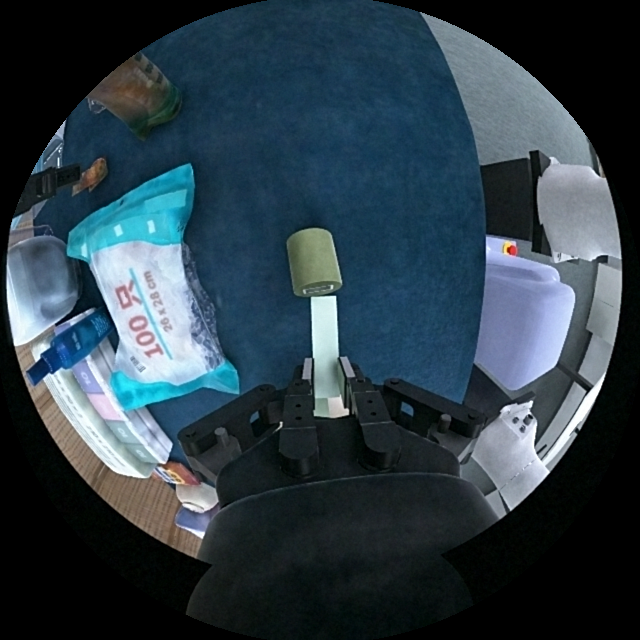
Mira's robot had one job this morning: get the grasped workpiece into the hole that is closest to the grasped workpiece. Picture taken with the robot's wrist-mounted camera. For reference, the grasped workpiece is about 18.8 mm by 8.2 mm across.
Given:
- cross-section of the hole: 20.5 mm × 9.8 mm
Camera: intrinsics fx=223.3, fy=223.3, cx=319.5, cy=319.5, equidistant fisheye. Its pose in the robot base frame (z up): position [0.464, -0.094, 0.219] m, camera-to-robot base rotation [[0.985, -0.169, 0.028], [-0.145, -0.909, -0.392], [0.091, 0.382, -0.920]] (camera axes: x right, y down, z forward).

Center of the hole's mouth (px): (318, 289)
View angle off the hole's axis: 74°
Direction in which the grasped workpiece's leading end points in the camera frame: [-0.04, -0.99, 0.14]
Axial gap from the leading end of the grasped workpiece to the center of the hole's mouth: 0.0086 m
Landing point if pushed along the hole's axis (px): (321, 287)
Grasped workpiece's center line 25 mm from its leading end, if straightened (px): (329, 329)
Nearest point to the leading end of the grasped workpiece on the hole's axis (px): (320, 299)
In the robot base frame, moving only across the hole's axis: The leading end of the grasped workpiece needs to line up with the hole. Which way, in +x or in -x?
-x
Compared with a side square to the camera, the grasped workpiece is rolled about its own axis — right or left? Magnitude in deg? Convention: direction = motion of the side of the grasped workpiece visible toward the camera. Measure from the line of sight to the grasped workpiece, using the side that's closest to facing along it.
3° right
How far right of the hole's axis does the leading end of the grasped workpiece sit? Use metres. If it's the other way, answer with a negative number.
0.0027
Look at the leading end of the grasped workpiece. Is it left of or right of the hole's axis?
Right
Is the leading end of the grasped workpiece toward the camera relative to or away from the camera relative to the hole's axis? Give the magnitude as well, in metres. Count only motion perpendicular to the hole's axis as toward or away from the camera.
Can't tell exactly from this view: somewhere between 0.0070 m toward and 0.0050 m away. A closer look or another angle would help.
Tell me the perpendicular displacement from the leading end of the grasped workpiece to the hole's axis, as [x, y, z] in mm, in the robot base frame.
[-2.5, -2.1, -3.4]
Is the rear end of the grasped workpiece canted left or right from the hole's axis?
Left
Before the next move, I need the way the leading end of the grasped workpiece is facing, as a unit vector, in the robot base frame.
[0.13, 0.85, -0.51]
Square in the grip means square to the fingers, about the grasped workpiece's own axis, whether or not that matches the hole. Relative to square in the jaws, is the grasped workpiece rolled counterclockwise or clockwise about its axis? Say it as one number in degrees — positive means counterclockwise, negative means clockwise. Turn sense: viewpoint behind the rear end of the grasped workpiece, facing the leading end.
-1
